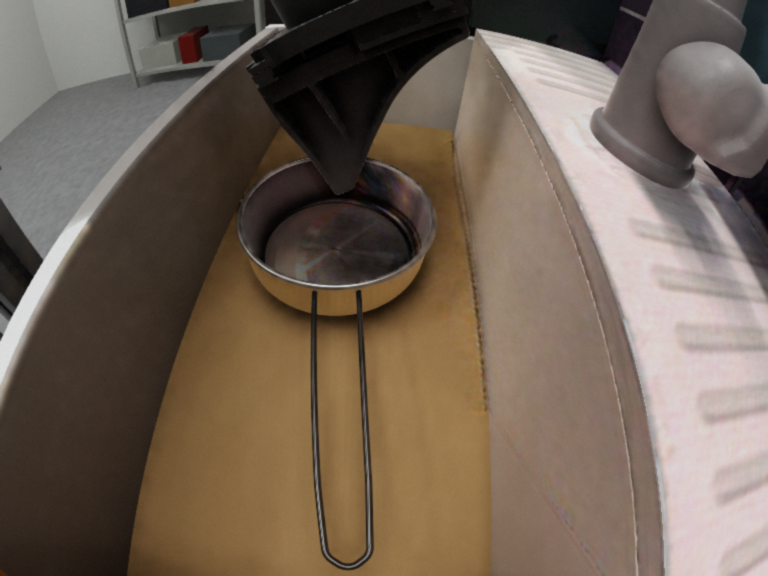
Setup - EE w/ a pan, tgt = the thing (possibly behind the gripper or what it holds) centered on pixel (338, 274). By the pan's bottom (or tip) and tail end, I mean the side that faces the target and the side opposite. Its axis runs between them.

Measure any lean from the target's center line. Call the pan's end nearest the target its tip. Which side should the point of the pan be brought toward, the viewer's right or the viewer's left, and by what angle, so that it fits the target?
The viewer's right, 2°

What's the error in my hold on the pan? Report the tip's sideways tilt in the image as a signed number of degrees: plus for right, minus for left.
-2°

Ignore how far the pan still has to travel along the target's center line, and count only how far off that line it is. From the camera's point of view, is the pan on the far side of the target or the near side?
The far side
